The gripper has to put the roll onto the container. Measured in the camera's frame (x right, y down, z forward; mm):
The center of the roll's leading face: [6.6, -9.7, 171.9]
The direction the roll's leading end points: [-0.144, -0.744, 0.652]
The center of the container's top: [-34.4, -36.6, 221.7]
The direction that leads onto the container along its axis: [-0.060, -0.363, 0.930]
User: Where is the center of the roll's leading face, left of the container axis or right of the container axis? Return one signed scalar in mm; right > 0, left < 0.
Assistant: +38
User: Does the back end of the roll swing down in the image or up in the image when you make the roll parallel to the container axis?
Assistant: up
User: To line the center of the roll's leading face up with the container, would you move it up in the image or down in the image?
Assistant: up
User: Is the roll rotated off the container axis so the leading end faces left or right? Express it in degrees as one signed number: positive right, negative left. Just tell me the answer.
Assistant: -5
